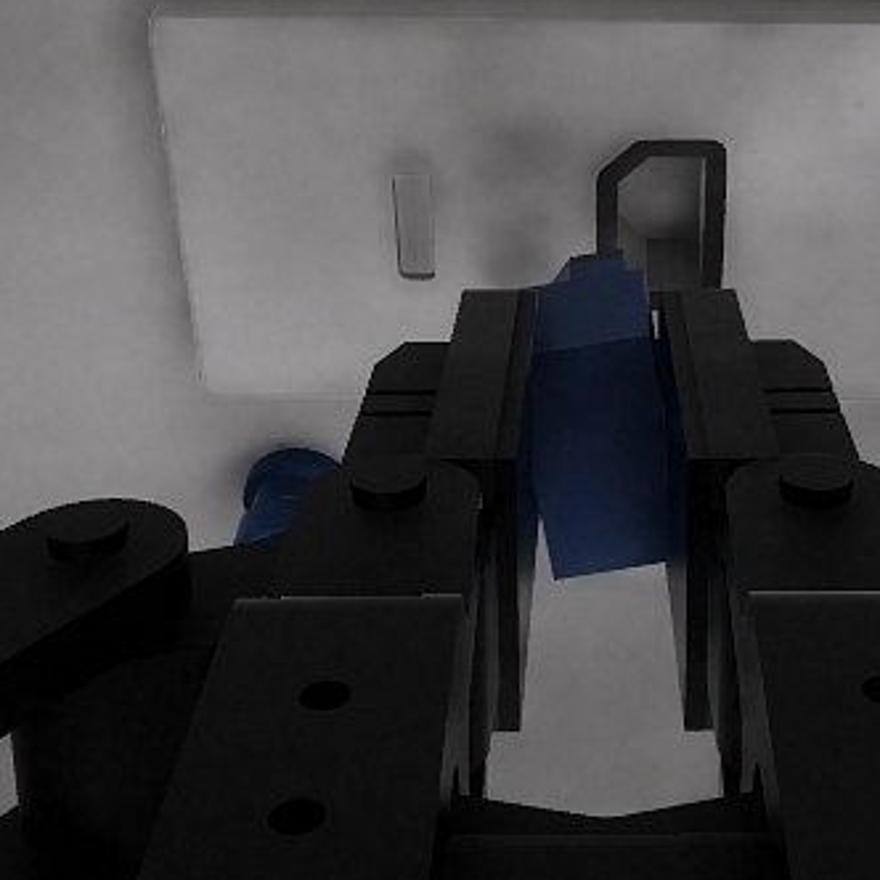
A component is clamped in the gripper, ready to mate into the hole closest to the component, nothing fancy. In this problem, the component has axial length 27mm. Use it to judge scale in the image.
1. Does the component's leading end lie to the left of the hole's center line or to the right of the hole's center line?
left

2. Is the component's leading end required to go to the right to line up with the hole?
yes

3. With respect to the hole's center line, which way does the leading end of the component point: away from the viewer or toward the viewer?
away

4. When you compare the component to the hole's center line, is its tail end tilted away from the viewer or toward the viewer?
toward

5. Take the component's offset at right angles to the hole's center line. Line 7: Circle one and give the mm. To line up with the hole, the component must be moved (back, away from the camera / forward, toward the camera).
Back, away from the camera, 3 mm

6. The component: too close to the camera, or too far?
Too close
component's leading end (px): (599, 336)
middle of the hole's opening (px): (660, 227)
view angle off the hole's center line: 34 deg
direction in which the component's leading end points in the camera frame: [-0.02, -0.28, 0.96]
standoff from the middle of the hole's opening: 24 mm
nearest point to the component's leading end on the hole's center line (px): (662, 362)
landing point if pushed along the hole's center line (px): (604, 203)
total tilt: 15 deg
